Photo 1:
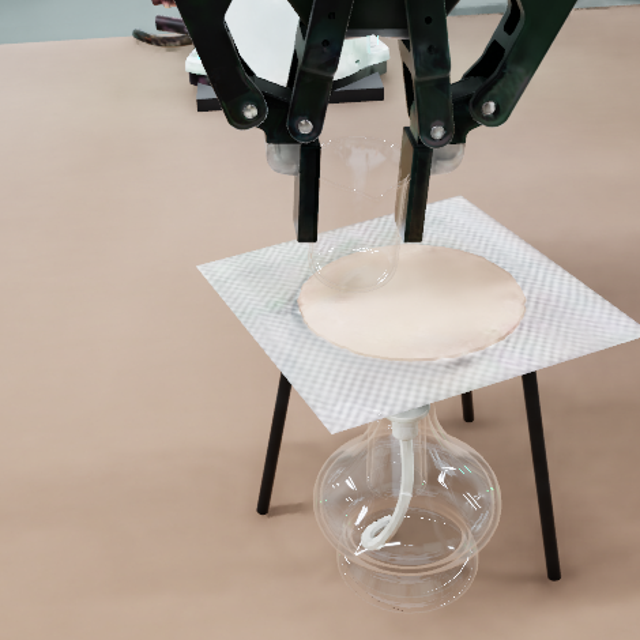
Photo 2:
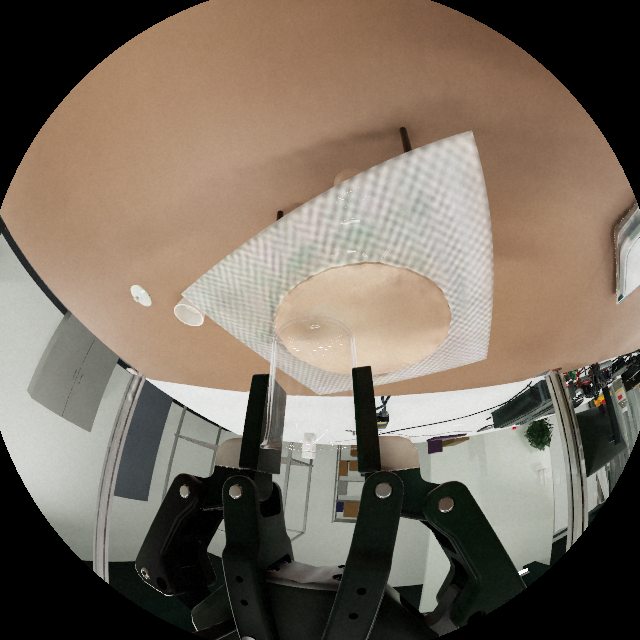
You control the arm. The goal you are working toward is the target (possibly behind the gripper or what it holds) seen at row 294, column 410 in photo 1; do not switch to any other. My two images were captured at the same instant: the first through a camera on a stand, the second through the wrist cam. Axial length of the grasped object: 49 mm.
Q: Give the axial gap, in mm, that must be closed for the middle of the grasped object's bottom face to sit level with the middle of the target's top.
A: 4.2 mm

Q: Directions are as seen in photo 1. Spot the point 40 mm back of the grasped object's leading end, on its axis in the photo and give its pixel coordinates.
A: [359, 183]

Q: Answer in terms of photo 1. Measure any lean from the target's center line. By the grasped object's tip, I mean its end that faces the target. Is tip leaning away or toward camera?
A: away

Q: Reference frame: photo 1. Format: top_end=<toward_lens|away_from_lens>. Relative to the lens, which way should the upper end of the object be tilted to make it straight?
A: top_end=away_from_lens

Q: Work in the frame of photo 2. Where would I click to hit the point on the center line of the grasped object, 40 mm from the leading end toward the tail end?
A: [313, 425]

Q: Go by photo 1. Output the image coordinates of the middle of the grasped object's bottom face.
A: [351, 272]

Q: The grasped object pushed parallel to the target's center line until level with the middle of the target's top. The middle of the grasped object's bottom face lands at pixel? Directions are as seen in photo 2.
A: [314, 323]

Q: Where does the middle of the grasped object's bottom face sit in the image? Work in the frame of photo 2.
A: [313, 331]

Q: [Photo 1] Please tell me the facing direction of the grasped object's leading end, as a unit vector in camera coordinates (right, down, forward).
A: [-0.02, 0.79, 0.62]

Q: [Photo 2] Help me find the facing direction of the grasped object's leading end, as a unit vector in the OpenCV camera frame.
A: [-0.01, -0.84, 0.54]

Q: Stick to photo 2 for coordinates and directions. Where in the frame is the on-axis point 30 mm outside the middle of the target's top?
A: [364, 398]

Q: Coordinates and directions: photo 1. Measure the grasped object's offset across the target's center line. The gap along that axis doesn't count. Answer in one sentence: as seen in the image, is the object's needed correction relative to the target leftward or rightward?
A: Its needed correction is rightward.

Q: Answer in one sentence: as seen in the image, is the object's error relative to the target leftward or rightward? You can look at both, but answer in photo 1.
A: Its error is leftward.

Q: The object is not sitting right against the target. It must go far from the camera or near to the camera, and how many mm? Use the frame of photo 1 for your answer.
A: Near to the camera, by 9.7 mm.

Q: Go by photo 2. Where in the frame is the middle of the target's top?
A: [363, 337]

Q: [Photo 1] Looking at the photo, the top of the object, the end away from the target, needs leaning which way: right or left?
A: left

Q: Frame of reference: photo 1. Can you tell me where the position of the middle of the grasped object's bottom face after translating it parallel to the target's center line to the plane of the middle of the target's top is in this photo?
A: [351, 281]
